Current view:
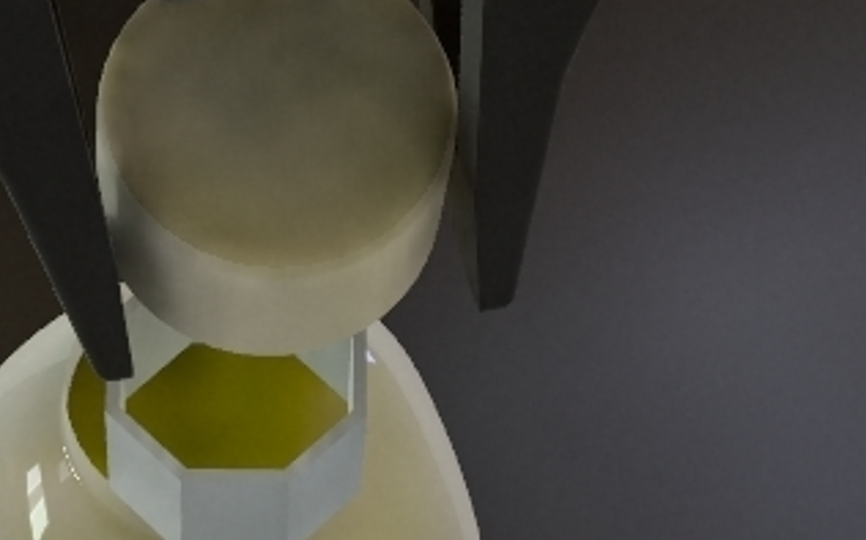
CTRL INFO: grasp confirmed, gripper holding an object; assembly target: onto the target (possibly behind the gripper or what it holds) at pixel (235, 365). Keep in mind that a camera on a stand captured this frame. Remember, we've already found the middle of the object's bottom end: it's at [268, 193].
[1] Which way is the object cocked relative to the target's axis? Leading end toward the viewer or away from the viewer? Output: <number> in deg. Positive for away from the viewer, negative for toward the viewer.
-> 7

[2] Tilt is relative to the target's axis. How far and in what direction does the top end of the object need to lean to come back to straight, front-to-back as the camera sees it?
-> 7° away from the camera

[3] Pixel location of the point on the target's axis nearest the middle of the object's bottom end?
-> [235, 246]

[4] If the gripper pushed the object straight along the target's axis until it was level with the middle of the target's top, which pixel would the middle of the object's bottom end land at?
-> [267, 313]

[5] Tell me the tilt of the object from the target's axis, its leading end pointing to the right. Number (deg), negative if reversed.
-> -2

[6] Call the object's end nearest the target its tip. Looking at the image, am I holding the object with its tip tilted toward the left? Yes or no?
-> Yes

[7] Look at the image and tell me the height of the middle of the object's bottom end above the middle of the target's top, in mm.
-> 24 mm

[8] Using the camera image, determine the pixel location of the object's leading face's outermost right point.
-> [443, 196]

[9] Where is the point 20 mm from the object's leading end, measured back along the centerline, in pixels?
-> [276, 107]

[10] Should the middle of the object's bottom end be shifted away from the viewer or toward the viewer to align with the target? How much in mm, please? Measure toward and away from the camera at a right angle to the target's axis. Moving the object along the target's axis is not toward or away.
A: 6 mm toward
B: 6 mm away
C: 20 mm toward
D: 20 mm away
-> A

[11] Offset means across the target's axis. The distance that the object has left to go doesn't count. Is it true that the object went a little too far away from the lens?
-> Yes
